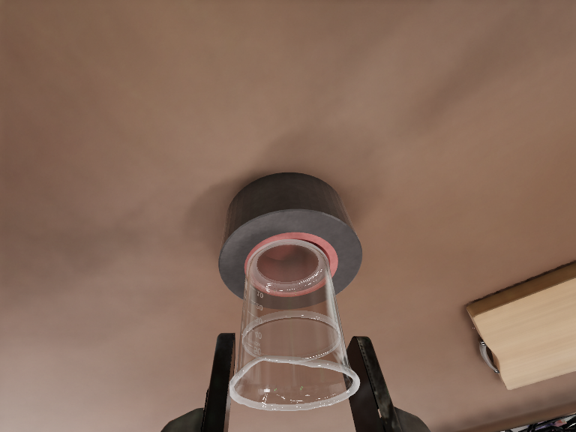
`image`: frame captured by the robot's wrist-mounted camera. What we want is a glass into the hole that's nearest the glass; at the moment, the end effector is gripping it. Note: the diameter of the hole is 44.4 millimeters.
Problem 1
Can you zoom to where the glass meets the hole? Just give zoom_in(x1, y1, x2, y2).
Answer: zoom_in(120, 160, 380, 420)
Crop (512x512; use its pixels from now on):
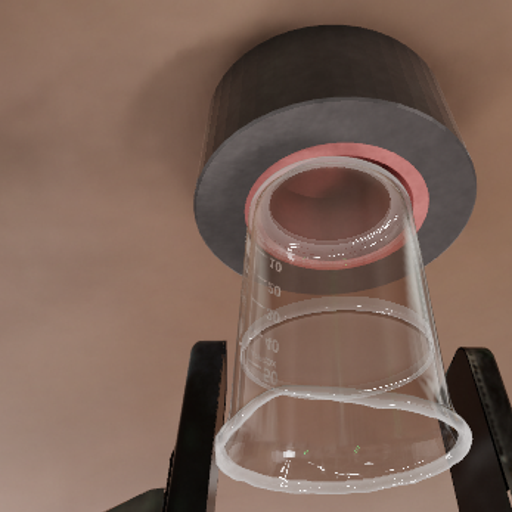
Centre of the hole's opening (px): (337, 212)
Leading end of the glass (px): (330, 203)
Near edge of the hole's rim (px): (331, 155)
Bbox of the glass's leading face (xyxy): [256, 151, 403, 247]
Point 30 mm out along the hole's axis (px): (348, 304)
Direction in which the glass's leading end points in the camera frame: [-0.04, -0.65, 0.76]
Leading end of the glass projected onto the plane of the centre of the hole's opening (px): (328, 192)
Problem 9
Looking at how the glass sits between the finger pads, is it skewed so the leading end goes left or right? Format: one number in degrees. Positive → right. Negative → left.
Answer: +1
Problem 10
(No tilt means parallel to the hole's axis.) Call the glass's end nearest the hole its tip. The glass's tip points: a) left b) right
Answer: b
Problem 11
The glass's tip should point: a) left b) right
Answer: a
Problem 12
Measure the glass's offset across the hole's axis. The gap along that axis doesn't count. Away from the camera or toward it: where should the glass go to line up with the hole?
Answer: Away from it
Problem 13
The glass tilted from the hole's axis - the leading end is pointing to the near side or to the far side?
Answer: Near side
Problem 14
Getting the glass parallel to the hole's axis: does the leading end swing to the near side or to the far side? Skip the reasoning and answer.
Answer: Far side
